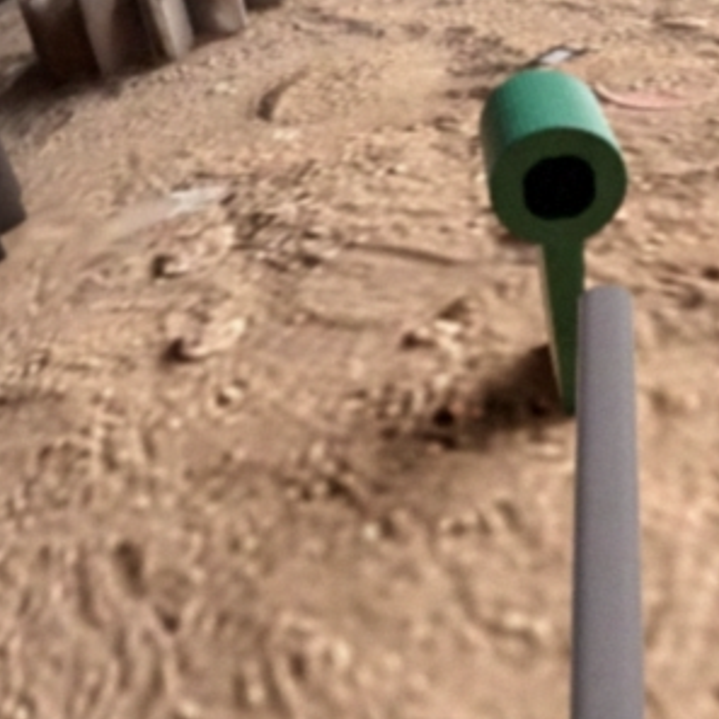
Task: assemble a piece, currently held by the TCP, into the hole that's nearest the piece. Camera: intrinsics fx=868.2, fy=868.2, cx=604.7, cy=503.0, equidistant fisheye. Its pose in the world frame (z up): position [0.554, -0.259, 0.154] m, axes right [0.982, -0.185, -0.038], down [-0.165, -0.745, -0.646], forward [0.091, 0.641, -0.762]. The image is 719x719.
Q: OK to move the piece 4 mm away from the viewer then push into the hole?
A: No. That move goes the wrong way. Tilt the piece's tail end 11° to the right and 3° toward the viewer, pivoting on its leading end. Shift the piece 4 mm toward the viewer. Then slide it straight in.
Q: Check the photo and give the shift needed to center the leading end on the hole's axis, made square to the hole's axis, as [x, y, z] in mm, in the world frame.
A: [-2.4, 0.0, 3.3]
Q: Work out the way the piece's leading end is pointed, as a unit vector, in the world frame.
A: [0.19, 0.98, 0.09]
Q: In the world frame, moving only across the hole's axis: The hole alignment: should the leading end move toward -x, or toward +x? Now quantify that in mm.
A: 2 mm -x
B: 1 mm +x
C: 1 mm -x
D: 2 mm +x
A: A
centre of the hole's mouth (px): [559, 188]
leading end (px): [606, 305]
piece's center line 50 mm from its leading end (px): [606, 548]
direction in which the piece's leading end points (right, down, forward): [0.00, -0.82, 0.58]
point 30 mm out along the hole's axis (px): [583, 265]
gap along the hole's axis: 39 mm
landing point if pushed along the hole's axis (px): [571, 200]
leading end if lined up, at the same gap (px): [591, 292]
